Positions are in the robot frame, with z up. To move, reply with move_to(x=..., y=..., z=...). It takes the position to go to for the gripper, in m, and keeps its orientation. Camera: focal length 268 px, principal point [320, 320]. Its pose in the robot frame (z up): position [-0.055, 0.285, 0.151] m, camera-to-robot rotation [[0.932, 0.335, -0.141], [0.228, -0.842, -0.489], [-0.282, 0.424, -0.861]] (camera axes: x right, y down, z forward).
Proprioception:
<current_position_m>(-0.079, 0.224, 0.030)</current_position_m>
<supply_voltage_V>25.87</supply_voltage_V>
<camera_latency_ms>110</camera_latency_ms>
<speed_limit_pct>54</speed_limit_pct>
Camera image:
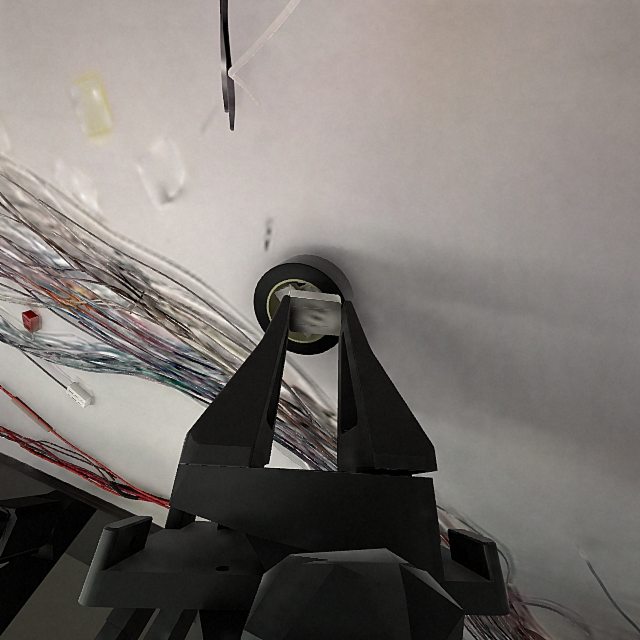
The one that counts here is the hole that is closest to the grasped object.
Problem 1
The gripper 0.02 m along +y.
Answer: move_to(x=-0.079, y=0.244, z=0.030)

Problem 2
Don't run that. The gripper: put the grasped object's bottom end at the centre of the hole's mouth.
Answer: move_to(x=-0.090, y=0.215, z=0.024)

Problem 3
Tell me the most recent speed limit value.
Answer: 54%
